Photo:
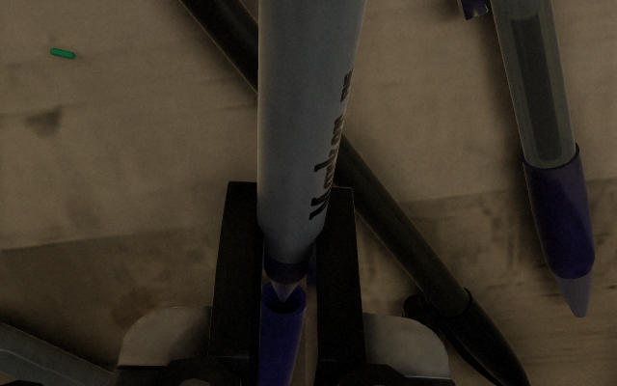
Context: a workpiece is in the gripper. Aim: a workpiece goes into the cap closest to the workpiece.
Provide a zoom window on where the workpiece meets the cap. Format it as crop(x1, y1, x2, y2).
crop(180, 136, 430, 386)
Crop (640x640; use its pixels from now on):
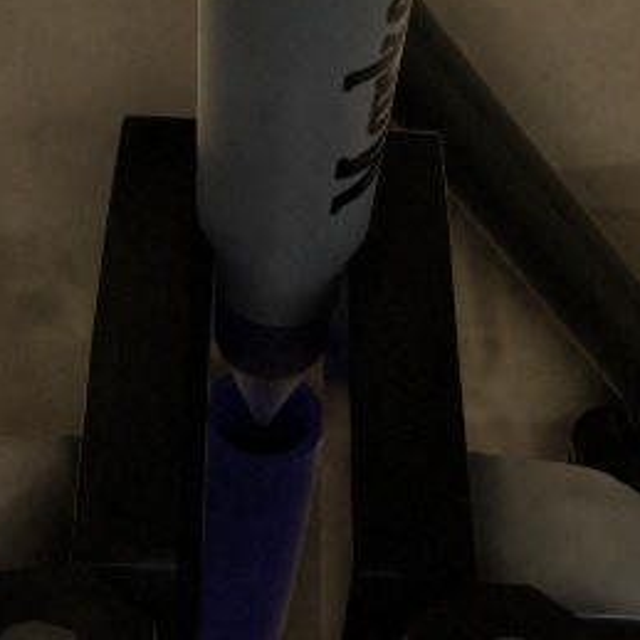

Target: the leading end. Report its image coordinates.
[262, 421]

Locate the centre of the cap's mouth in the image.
[262, 415]

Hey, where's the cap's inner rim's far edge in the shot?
[267, 376]

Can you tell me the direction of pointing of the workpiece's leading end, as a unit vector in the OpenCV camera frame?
[-0.07, 0.50, 0.86]

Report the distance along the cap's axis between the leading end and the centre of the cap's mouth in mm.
11.6 mm

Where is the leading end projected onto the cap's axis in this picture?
[272, 334]

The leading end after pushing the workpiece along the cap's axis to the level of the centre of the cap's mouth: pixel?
[251, 501]

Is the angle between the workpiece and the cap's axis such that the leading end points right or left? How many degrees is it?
right, 0.5°

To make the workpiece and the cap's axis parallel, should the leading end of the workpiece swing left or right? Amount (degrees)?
left, 0.5°

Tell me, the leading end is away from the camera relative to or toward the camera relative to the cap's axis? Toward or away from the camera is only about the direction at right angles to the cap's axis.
toward

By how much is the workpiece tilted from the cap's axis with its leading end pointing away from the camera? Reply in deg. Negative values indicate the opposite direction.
17.1

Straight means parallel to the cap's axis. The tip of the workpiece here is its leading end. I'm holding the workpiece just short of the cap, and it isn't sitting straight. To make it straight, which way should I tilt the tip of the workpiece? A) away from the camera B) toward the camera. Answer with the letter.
B
